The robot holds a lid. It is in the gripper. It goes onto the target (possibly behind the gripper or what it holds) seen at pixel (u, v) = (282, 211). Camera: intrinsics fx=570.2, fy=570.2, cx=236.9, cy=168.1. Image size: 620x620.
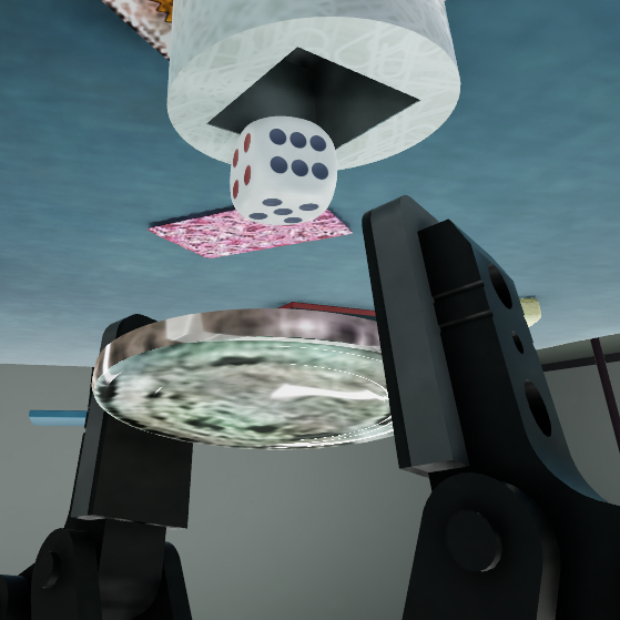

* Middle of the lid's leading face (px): x=268, y=384
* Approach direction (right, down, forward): [0.00, -0.90, 0.43]
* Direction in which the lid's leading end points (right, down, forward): [0.03, -0.78, 0.63]
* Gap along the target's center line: 32.1 mm
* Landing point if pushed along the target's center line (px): x=265, y=211

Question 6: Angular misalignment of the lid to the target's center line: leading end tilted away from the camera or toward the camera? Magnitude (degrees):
Away, 14 degrees

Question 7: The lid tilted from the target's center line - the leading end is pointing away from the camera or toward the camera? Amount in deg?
Away, 14 degrees

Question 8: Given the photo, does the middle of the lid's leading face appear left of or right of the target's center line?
Left

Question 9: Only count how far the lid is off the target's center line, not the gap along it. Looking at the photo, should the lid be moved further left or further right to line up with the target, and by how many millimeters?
Further right, 3.5 mm
